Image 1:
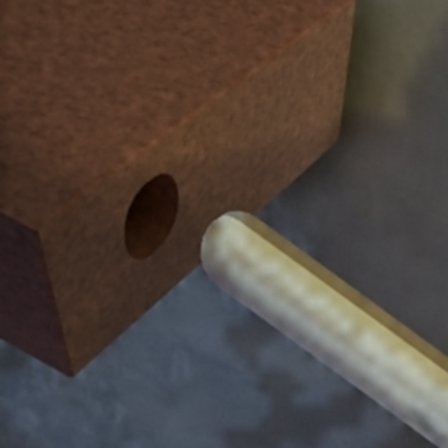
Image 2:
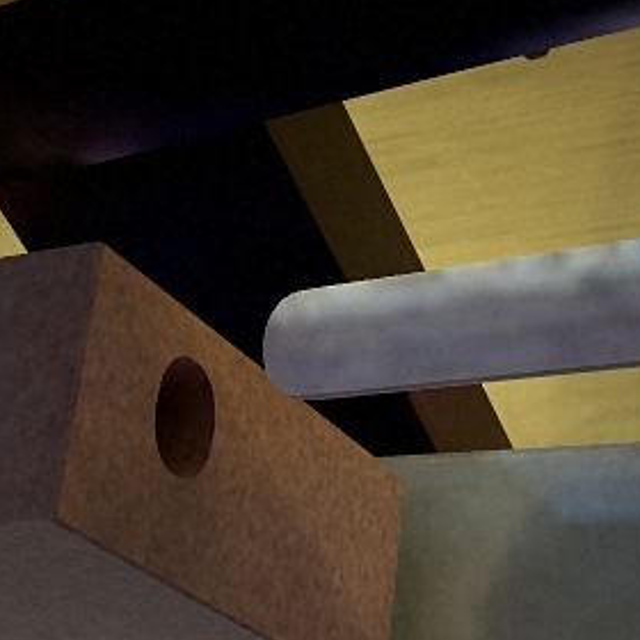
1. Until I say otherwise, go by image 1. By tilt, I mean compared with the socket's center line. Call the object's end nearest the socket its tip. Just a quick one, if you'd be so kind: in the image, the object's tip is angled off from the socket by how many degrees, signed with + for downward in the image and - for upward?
-6°
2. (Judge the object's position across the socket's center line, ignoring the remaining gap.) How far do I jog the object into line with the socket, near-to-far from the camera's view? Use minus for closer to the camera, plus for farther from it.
+5.8 mm
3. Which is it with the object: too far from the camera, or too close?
Too close to the camera, 5.8 mm.
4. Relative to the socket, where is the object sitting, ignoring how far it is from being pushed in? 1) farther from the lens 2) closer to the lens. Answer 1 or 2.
2
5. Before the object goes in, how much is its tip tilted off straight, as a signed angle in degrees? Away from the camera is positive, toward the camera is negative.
+2°
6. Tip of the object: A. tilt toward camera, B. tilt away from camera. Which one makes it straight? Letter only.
A
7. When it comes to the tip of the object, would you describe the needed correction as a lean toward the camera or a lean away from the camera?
Toward
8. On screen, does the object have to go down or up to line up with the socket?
Down
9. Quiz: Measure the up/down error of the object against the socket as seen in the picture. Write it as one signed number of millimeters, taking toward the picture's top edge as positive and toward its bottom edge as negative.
+2.0 mm
